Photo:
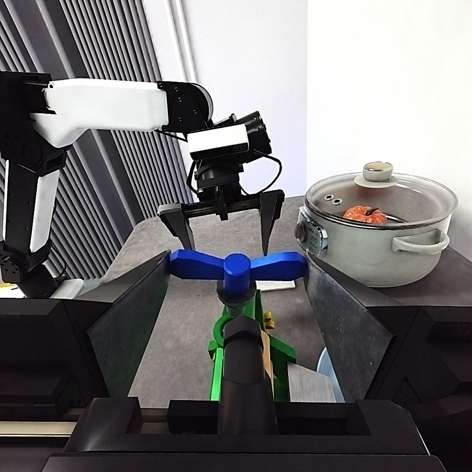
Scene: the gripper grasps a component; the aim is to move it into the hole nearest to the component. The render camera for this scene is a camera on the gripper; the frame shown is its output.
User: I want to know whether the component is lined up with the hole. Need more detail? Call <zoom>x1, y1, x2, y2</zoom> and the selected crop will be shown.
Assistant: <zoom>190, 230, 320, 360</zoom>
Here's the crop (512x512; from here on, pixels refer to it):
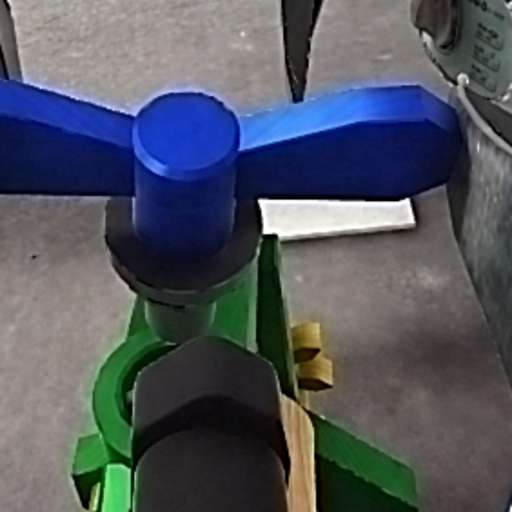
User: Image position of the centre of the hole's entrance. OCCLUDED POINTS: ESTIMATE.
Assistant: (173, 386)
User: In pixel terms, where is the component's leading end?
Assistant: (179, 314)
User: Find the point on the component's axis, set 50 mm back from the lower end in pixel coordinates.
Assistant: (186, 140)
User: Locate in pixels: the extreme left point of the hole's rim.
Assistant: (118, 400)
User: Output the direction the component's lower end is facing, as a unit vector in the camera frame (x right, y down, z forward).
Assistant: [-0.02, 0.69, 0.72]
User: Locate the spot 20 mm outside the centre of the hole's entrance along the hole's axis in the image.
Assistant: (155, 309)
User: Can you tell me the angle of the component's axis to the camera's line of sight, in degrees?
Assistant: 26.8°
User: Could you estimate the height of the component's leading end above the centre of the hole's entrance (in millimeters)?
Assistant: 15 mm
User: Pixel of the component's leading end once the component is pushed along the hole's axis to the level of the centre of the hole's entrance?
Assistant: (192, 371)
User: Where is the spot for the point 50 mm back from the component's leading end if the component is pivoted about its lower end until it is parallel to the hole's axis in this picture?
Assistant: (129, 81)
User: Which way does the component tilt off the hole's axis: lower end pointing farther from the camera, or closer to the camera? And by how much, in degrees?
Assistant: Farther, 15.8°
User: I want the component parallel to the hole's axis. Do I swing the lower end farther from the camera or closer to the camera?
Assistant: Closer
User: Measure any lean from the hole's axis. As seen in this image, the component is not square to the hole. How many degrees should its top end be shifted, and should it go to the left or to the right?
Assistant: 6.4 degrees, to the left
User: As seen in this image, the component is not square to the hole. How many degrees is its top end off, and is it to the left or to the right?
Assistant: 6.4 degrees, to the right
